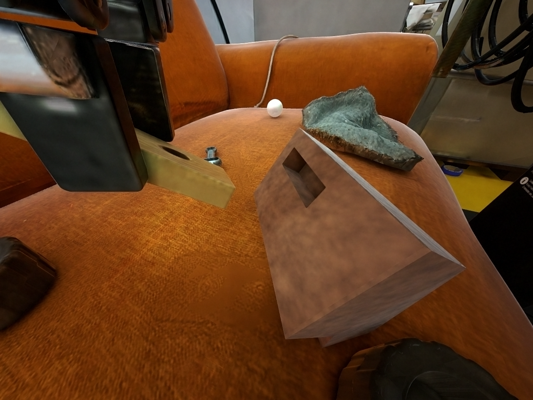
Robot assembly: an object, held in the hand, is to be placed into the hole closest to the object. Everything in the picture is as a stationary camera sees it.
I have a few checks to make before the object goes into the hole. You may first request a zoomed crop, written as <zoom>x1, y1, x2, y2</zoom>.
<zoom>110, 70, 390, 350</zoom>
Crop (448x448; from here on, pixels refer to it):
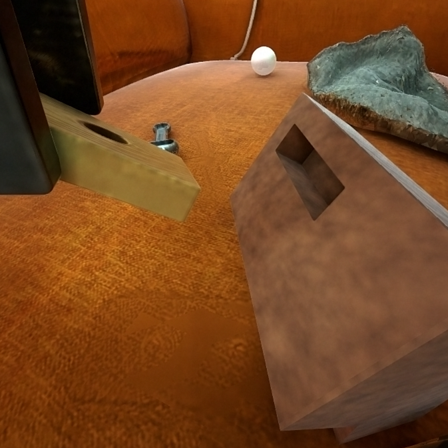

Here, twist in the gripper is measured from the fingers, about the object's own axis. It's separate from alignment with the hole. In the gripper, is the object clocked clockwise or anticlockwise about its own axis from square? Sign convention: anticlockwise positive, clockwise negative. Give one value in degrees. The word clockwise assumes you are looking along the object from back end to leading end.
18

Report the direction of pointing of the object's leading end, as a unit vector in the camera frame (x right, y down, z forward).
[0.81, 0.34, 0.48]

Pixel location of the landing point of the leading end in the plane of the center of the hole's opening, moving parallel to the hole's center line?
(254, 212)

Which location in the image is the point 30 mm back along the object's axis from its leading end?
(80, 142)

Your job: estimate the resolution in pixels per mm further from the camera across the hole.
1.8

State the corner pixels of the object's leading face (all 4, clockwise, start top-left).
(181, 157), (202, 189), (185, 224), (170, 181)

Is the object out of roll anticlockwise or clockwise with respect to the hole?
Anticlockwise

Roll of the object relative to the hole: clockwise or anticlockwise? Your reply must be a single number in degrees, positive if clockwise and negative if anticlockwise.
-18

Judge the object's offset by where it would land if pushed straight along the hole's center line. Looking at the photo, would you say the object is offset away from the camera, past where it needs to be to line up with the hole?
Yes

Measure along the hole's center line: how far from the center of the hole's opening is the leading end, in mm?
28.1 mm

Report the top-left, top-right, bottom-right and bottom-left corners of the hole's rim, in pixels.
(294, 123), (345, 187), (313, 221), (274, 150)

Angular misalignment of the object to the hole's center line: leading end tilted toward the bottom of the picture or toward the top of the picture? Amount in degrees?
Down, 1°

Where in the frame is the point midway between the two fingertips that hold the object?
(42, 137)

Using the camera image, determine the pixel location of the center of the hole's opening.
(302, 165)

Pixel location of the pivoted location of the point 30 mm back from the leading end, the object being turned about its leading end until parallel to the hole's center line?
(79, 144)

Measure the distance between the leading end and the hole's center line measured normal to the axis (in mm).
26.3 mm
